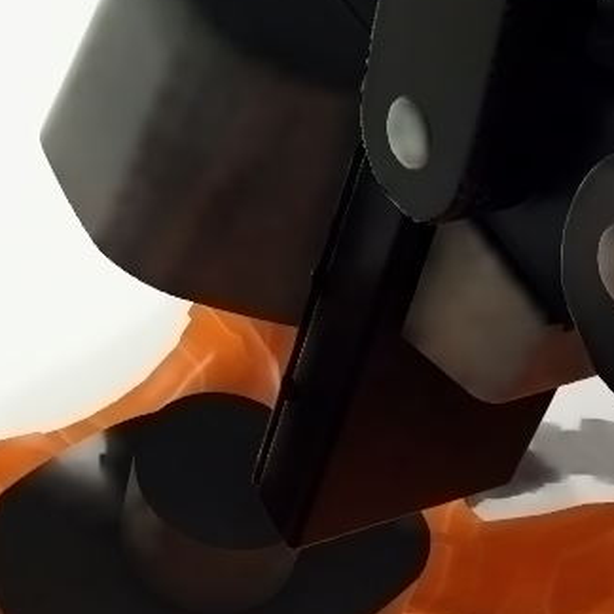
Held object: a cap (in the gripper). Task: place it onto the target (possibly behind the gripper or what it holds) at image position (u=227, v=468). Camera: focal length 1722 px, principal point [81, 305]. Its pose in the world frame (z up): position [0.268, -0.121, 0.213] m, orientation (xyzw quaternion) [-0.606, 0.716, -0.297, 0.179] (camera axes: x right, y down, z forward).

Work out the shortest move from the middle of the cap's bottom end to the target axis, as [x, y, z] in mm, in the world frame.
[-2.2, 1.1, 0.0]

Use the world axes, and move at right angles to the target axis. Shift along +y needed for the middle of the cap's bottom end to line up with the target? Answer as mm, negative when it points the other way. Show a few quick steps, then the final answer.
Move right ≈ 0.0 mm, along [-0.47, -0.88, 0.00]
Move to the far side ≈ -2.4 mm, along [0.88, -0.47, 0.00]
y: 0.0 × -0.88 + -2.4 × -0.47 = 1.1 mm
Answer: +1.1

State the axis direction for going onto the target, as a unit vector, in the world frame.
[0.00, 0.00, -1.00]

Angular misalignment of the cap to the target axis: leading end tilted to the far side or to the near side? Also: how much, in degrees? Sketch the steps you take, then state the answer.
Leading end at [304, 203]
10 mm back along its center line: [362, 106]
If it were straight, that would be at [331, 112]
The difference has a component of 19.3 px to the far side
At about 8.73 px/mm, that's 19.3 / 8.73 = 2.2 mm
Its rear end leans asin(2.2 / 10) = 13° that way, so its leading end points to the near side
Answer: Near side, 13 deg

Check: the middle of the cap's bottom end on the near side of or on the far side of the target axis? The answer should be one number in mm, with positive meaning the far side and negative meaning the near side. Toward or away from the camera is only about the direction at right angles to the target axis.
+2.4

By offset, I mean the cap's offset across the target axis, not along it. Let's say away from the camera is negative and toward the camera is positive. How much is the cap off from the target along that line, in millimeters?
-2.4 mm

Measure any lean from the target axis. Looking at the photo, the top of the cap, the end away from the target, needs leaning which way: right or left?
left

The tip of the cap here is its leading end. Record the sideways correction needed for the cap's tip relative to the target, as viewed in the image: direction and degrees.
Right, 12°
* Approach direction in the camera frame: [-0.10, 0.64, 0.76]
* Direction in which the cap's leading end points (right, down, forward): [-0.36, 0.71, 0.60]
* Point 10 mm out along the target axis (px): [246, 405]
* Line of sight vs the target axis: 36 deg
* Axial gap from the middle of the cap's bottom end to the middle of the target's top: 34.0 mm
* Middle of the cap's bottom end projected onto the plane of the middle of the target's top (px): [232, 448]
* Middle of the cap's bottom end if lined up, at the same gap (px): [299, 224]
